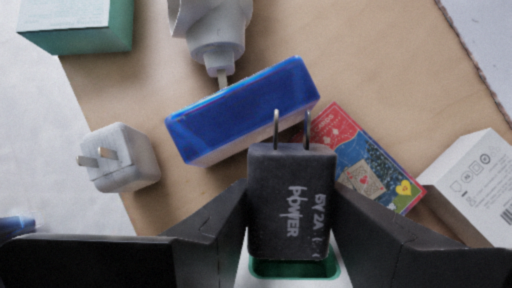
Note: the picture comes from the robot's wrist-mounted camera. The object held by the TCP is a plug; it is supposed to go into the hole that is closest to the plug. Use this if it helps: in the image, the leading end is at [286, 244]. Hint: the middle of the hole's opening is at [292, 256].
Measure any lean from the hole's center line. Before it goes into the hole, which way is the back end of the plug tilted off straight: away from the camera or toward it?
The back end is tilted 5° away from the camera.

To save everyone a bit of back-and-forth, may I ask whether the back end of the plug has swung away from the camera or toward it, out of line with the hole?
Away

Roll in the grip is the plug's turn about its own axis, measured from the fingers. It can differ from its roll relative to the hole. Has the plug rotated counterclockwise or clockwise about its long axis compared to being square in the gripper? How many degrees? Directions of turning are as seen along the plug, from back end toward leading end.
Counterclockwise, 1 deg
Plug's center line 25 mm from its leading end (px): [288, 194]
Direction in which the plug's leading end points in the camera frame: [-0.01, 0.97, 0.22]

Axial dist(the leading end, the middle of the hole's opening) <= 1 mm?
No
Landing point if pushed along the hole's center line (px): [285, 253]
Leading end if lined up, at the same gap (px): [292, 246]
